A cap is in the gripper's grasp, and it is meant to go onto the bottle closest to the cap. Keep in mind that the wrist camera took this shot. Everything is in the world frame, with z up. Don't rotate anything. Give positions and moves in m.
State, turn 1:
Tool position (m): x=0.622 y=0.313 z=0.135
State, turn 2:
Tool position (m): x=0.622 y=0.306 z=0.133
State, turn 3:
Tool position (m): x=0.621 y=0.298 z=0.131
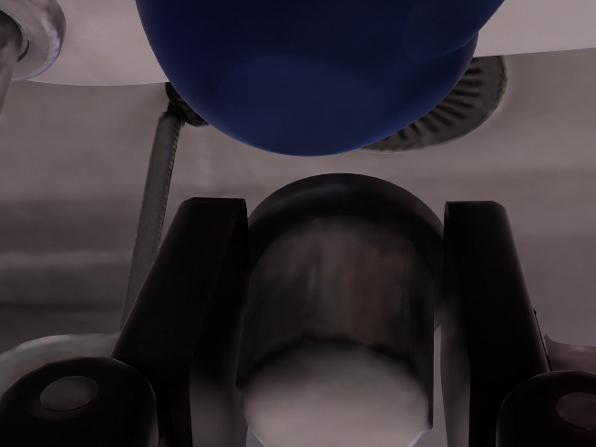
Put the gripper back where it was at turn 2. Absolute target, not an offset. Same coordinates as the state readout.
x=0.622 y=0.306 z=0.133
